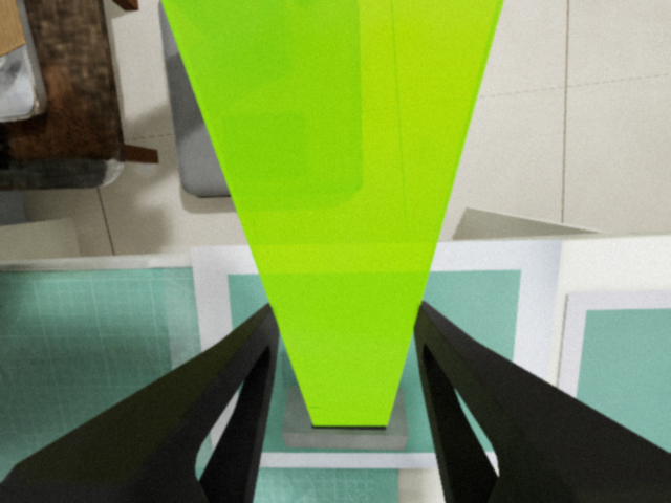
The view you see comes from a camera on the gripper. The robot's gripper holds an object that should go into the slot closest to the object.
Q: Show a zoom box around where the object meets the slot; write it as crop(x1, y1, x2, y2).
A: crop(220, 200, 490, 470)
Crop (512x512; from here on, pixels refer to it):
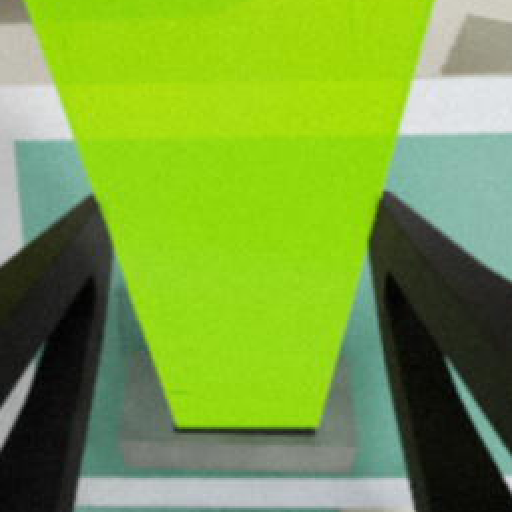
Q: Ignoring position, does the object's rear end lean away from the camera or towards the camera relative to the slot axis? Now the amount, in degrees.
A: Towards, 6.5°
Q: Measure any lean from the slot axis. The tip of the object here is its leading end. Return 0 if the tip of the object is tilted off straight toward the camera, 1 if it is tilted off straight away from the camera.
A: 1
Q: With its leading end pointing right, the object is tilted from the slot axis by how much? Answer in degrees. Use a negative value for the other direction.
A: 0.8
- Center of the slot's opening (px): [244, 428]
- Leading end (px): [247, 423]
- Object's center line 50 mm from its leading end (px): [245, 377]
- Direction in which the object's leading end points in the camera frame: [0.05, 0.66, 0.75]
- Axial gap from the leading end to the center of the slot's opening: 0.3 cm
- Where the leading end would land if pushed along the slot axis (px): [247, 427]
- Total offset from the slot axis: 0.1 cm
